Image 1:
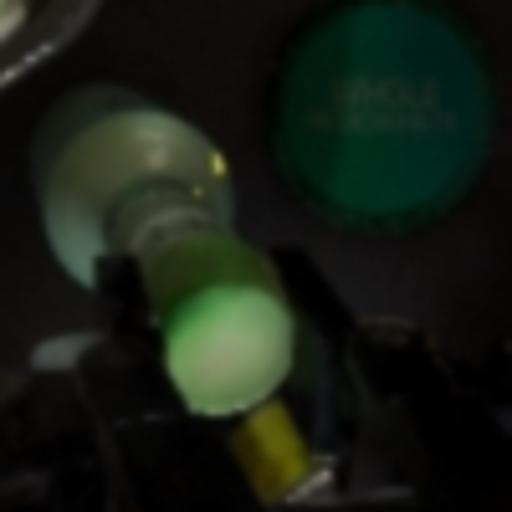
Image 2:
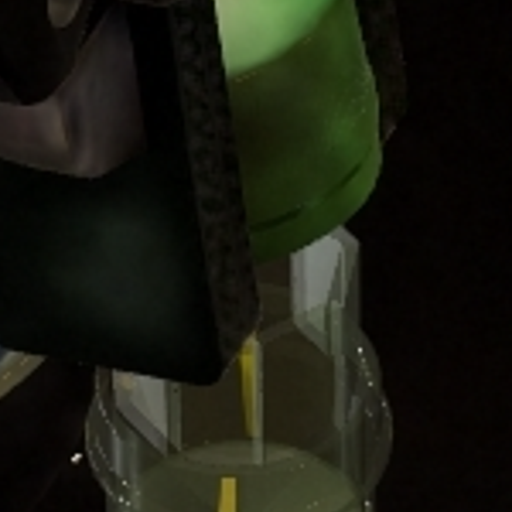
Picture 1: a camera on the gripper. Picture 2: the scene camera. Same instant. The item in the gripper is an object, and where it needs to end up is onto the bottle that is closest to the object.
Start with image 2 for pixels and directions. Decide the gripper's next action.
Swing the object's rear end 9° to the right and 5° toward the viewer, pivoting on its leading end. Then push it straight on.
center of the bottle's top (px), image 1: (194, 283)
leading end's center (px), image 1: (202, 299)
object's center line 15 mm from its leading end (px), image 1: (221, 342)
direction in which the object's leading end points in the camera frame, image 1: [-0.04, -0.43, 0.90]
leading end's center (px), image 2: (228, 178)
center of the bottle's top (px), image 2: (234, 261)
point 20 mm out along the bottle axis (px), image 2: (228, 71)
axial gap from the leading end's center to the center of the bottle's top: 9 mm
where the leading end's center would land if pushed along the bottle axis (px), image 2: (231, 257)
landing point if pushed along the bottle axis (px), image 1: (193, 285)

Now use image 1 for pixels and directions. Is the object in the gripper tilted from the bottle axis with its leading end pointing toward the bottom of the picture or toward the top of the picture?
up

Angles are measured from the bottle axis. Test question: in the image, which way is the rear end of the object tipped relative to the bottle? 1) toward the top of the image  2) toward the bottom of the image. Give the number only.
2
